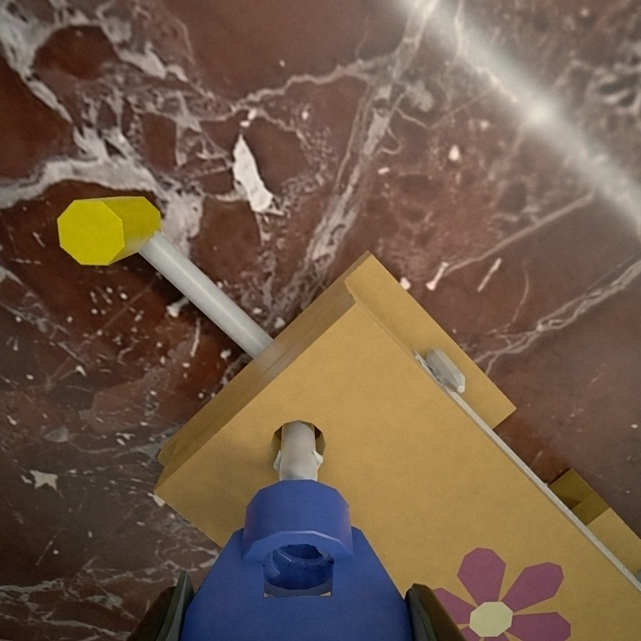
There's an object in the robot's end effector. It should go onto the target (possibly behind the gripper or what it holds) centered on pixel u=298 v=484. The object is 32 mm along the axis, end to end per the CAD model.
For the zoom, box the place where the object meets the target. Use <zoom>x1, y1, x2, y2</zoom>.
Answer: <zoom>210, 361, 490, 641</zoom>
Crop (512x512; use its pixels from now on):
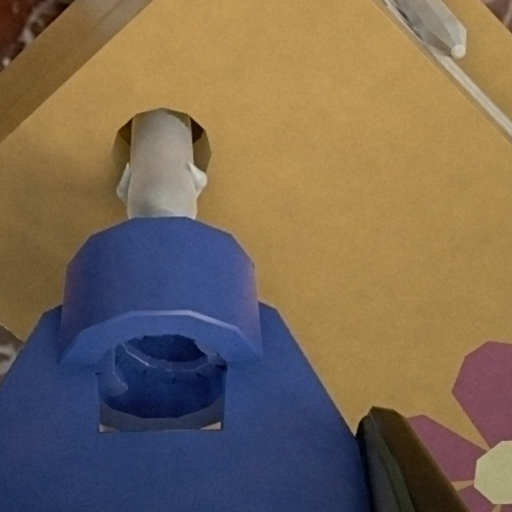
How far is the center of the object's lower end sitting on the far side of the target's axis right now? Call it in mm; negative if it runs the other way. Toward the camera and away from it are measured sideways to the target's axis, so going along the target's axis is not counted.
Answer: -2.6
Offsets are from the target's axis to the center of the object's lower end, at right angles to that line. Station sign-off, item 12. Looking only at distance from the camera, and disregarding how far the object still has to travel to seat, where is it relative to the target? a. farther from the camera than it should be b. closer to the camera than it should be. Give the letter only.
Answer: b
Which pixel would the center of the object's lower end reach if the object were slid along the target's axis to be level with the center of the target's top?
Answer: (160, 207)
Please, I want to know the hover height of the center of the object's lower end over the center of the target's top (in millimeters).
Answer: 14.3 mm
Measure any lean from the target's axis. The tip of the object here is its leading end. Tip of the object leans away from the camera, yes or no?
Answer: No
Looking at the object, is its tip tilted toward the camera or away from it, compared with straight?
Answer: toward
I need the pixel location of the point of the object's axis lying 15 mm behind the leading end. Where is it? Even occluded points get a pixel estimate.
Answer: (160, 403)
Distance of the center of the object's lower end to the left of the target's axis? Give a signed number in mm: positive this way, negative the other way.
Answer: 0.2
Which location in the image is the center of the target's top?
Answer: (162, 225)
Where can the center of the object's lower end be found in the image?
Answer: (160, 277)
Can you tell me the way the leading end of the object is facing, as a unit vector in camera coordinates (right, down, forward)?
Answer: [-0.03, -0.52, 0.85]
